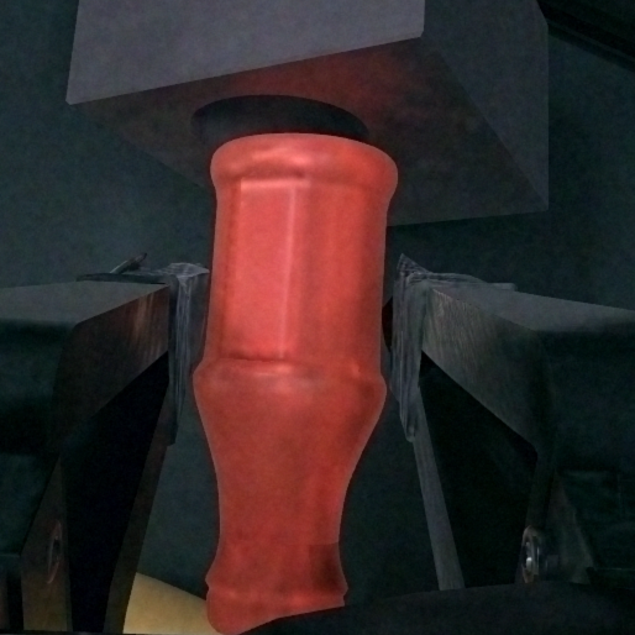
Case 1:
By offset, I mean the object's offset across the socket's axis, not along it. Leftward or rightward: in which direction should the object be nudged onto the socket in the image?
Leftward
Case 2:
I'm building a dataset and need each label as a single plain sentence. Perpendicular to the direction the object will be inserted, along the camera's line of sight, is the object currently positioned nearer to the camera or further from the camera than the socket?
It is positioned nearer to the camera.
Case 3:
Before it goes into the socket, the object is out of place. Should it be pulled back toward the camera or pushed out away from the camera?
Pushed out
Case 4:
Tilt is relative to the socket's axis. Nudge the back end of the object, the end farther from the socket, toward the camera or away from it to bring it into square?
Toward the camera
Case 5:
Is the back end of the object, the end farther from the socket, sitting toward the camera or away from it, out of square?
Away from it
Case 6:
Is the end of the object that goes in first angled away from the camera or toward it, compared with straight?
toward
